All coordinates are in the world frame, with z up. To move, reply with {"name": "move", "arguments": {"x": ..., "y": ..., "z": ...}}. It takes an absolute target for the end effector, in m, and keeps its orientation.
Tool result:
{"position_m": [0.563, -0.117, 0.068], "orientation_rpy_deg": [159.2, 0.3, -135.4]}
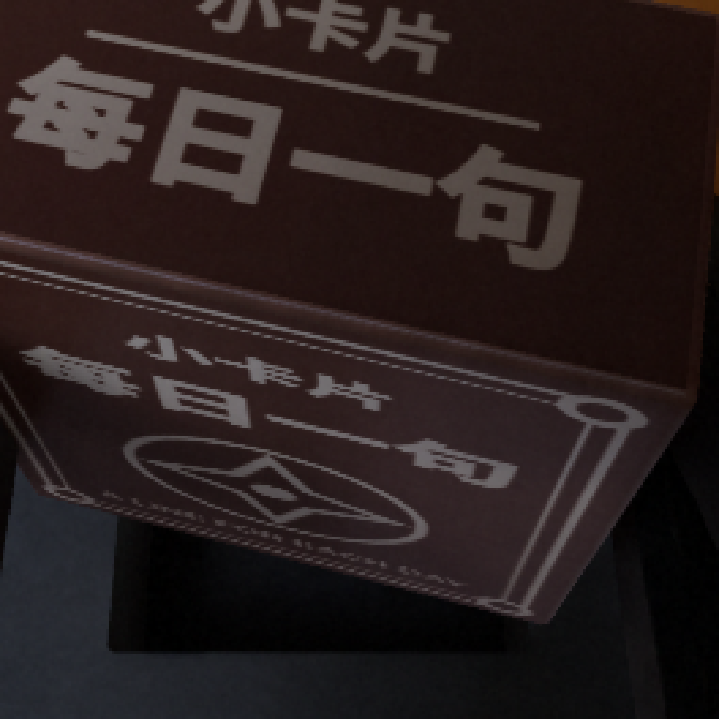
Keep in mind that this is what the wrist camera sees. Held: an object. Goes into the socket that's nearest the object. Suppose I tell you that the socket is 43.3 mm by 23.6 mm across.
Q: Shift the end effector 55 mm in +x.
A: {"name": "move", "arguments": {"x": 0.618, "y": -0.117, "z": 0.068}}
